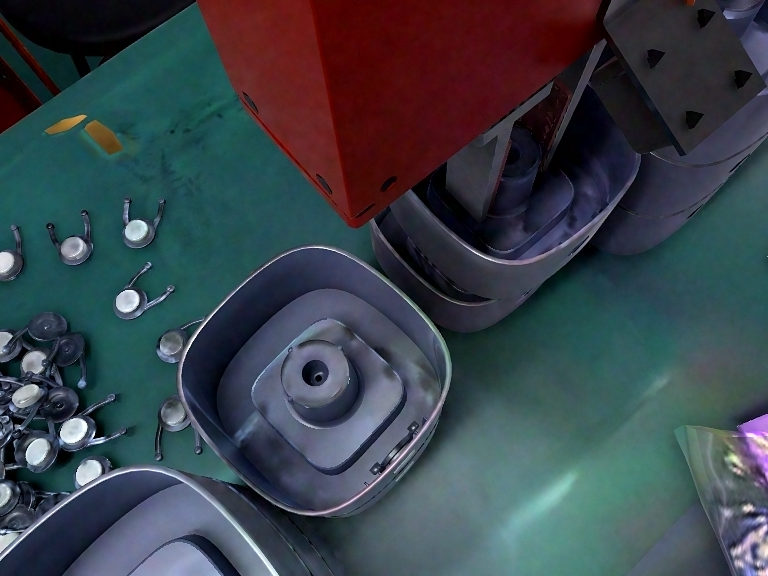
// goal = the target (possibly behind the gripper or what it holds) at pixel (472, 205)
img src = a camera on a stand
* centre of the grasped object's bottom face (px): (494, 197)
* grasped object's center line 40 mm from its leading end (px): (509, 148)
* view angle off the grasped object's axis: 27 degrees
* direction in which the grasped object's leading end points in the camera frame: [0.03, 0.31, 0.95]
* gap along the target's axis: 8 mm
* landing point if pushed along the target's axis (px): (492, 206)
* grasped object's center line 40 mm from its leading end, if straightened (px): (508, 145)

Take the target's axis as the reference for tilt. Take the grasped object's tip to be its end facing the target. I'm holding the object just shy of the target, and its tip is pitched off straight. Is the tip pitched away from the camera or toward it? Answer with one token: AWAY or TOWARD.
AWAY

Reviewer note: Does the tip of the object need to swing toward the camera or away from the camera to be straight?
The tip needs to swing 2° toward the camera.

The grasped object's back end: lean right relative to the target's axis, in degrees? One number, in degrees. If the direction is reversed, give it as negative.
1

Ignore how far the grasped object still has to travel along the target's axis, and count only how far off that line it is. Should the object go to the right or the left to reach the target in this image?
The left

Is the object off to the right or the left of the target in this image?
The right
